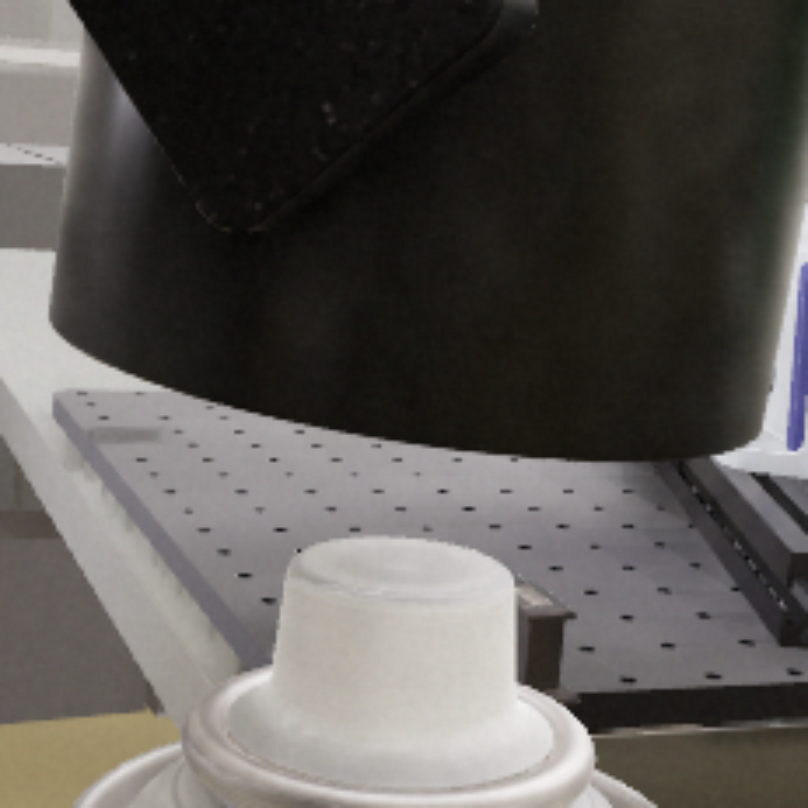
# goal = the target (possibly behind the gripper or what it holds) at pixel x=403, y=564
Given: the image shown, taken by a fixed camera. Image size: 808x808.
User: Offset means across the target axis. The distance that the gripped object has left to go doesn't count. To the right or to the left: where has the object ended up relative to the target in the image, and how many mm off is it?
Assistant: To the left, 0.6 mm
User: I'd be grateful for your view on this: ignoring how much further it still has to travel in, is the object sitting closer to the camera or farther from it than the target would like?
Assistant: closer
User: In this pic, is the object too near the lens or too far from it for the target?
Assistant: Too near
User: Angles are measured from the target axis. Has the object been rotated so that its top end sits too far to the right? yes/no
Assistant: yes
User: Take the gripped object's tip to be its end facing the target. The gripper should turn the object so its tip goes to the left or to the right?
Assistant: So the tip goes to the right.
